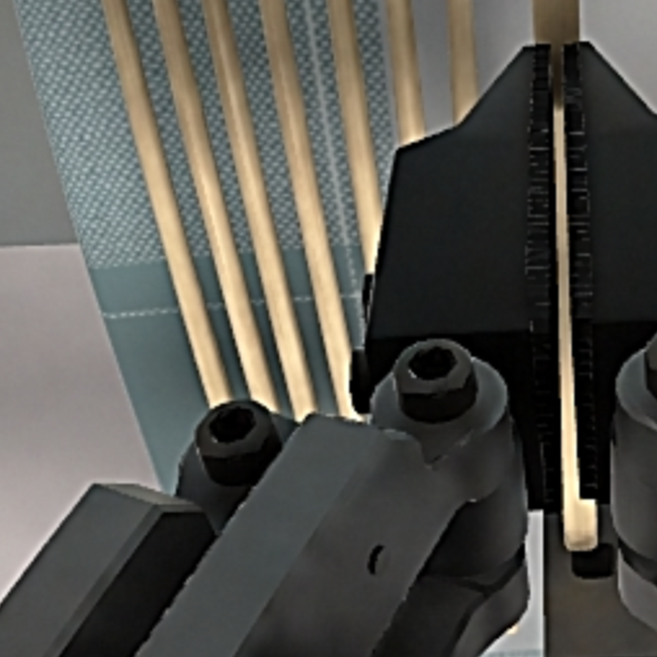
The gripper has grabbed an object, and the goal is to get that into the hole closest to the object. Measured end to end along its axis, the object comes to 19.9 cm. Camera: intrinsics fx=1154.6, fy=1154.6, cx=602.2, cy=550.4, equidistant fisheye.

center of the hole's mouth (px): (594, 560)
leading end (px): (581, 539)
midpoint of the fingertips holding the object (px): (557, 54)
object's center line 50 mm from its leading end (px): (570, 336)
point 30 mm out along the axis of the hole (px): (593, 442)
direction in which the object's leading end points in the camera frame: [0.01, 0.57, 0.82]
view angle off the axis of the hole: 37.6°
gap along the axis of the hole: 1.8 mm
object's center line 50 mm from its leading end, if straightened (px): (577, 321)
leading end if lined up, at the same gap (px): (593, 553)
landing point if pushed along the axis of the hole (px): (581, 545)
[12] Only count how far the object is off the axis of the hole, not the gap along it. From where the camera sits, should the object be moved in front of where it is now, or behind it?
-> in front
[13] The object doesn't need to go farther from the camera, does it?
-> No, it doesn't.
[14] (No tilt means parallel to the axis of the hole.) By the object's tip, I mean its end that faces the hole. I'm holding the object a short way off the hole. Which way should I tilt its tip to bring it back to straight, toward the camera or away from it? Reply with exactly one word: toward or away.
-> toward
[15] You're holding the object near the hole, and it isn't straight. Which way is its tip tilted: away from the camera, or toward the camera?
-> away
